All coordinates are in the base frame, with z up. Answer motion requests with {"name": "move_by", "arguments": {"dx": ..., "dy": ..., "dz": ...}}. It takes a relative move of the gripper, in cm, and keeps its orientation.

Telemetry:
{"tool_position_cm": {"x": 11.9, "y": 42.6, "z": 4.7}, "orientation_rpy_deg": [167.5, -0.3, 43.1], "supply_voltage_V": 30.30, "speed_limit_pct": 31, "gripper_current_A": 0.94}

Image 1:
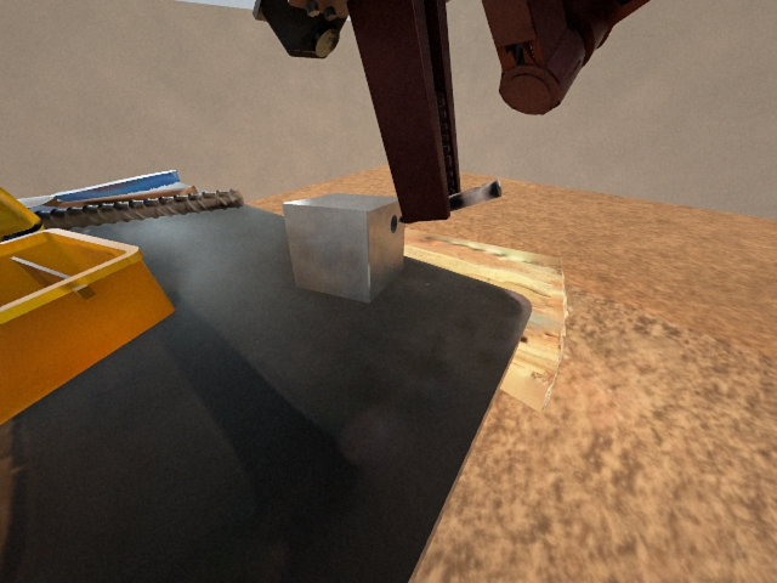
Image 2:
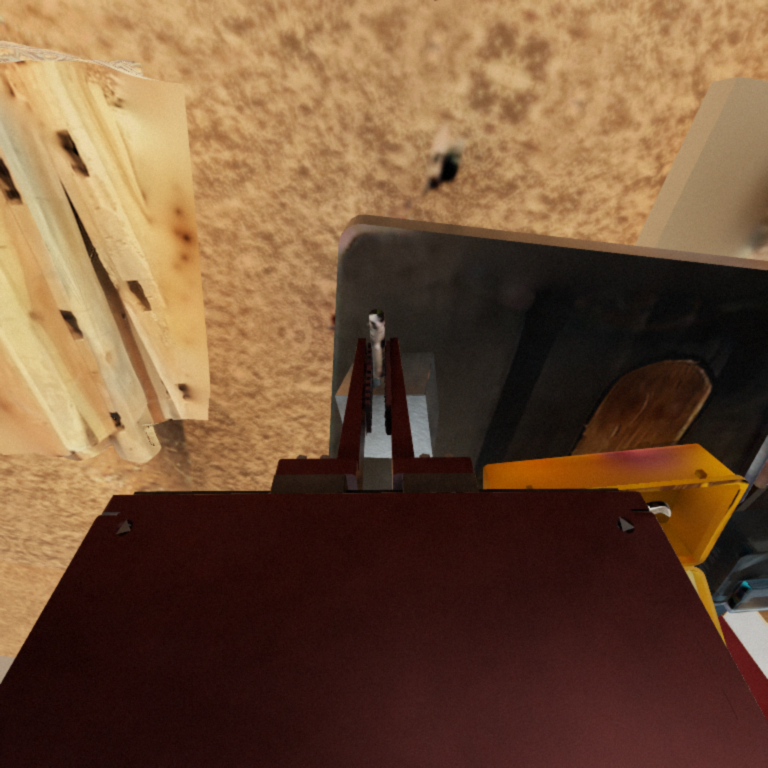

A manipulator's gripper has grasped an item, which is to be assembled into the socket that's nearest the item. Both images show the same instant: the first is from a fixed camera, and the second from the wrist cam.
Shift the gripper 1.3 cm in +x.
{"name": "move_by", "arguments": {"dx": 1.3, "dy": 0.0, "dz": 0.0}}
